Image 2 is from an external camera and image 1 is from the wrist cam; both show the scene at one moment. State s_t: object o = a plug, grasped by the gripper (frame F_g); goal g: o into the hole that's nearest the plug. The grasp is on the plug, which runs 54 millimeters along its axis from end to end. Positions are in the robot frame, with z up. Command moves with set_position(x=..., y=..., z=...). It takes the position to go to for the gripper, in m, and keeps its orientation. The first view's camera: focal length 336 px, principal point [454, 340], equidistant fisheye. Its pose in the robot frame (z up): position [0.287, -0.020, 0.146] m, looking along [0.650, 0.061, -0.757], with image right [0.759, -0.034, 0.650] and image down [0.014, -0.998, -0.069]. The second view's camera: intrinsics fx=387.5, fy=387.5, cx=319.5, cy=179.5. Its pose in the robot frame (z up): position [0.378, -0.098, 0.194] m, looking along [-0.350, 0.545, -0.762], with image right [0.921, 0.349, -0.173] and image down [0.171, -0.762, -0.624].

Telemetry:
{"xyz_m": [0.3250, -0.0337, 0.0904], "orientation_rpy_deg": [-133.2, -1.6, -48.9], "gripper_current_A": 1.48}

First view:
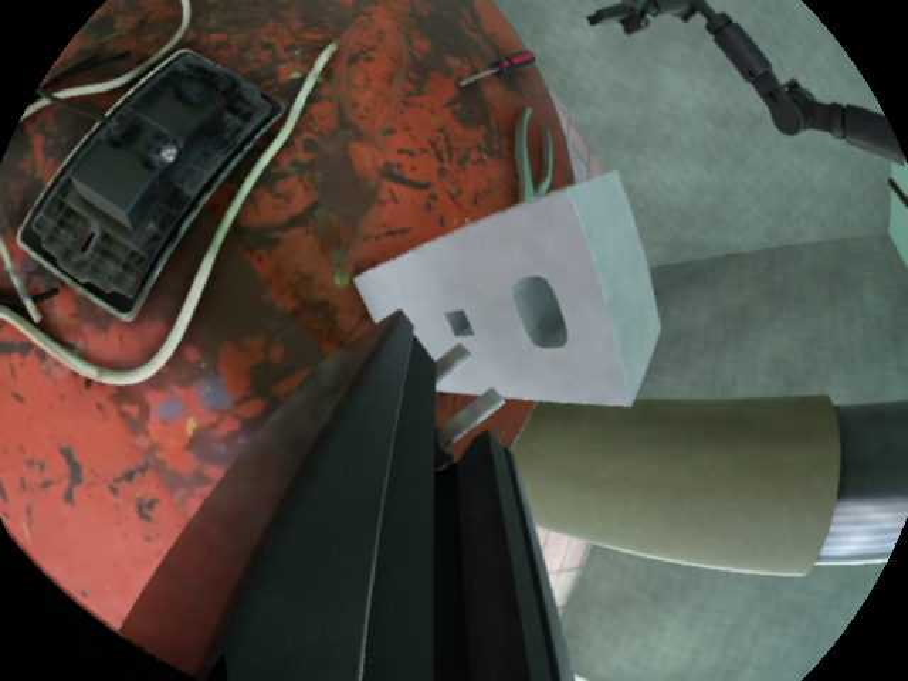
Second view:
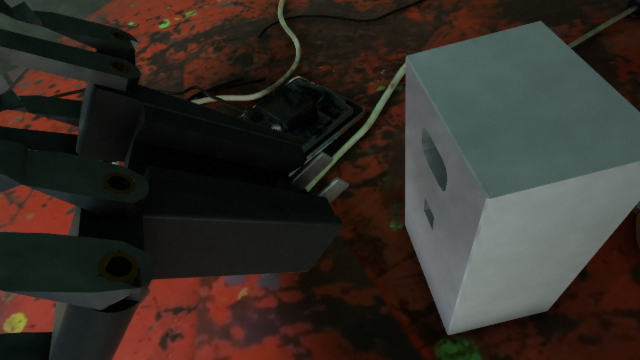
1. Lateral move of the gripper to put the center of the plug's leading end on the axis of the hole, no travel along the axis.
set_position(x=0.3262, y=-0.0358, z=0.0850)
